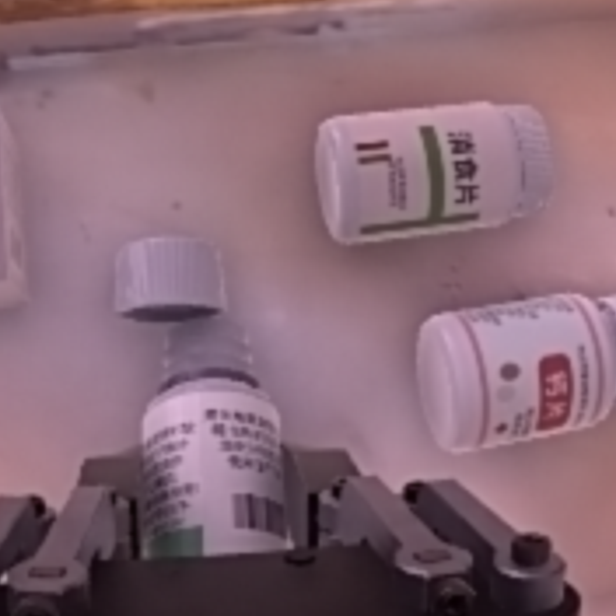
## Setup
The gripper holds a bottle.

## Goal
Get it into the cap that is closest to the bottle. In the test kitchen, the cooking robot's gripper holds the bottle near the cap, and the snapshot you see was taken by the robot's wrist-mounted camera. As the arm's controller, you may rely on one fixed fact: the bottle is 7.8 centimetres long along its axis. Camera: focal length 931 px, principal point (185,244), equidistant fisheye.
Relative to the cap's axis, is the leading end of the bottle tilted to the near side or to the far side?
Far side

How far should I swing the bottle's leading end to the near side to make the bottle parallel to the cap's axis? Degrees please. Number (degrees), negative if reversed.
24

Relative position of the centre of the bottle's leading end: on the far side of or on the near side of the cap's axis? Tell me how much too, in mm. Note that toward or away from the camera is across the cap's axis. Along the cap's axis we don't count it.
Hard to tell from this view: somewhere between 1.0 mm to the far side and 24.0 mm to the far side. I'd look again from closer, or from another side.
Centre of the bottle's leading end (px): (206,339)
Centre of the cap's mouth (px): (170,313)
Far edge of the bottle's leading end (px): (206,360)
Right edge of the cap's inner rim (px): (221,311)
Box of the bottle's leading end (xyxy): [165, 316, 247, 360]
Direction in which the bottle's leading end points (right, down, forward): [-0.03, -0.79, 0.61]
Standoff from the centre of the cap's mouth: 6.1 mm
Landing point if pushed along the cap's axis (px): (205,316)
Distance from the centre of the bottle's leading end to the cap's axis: 10.6 mm
